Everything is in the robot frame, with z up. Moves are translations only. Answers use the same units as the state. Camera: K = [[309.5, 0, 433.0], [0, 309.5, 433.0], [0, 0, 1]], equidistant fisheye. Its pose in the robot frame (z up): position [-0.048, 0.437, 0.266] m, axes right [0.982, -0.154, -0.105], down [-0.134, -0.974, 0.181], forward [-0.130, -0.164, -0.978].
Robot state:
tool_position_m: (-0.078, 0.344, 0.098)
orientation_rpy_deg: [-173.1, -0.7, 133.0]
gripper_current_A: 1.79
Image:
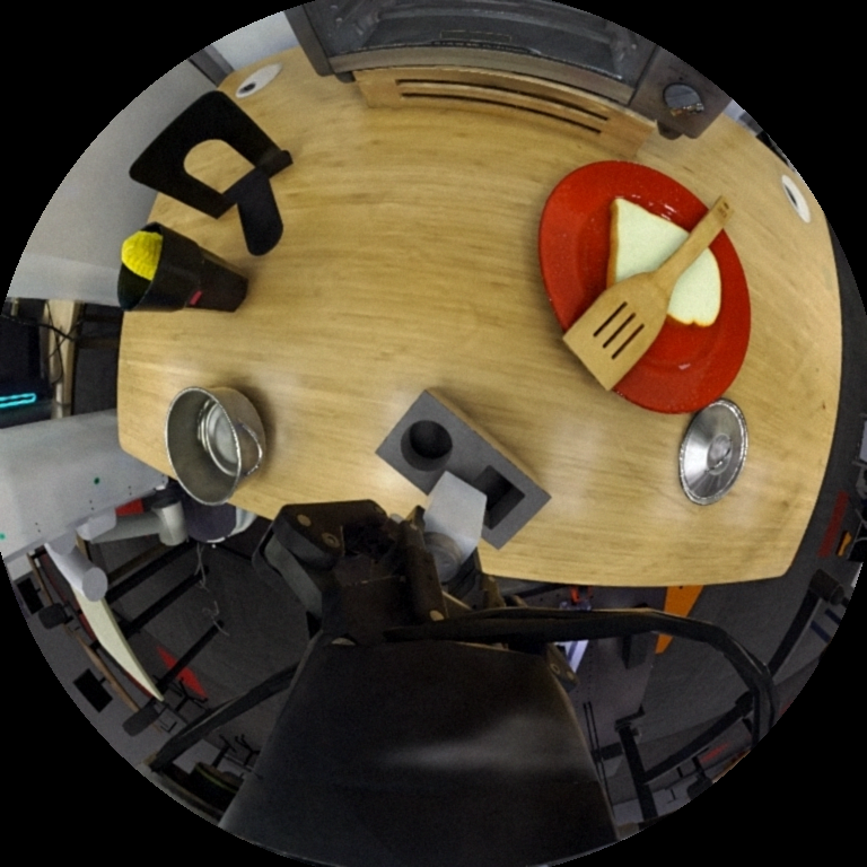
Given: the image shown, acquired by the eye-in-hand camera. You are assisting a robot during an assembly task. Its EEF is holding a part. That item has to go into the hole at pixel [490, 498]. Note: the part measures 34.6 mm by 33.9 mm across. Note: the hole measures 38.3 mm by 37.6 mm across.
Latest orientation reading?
[-173.1, -0.7, 133.0]
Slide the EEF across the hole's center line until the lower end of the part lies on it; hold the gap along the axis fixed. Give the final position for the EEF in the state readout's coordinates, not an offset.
(-0.052, 0.338, 0.098)
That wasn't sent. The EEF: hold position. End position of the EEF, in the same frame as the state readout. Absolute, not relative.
(-0.078, 0.344, 0.098)
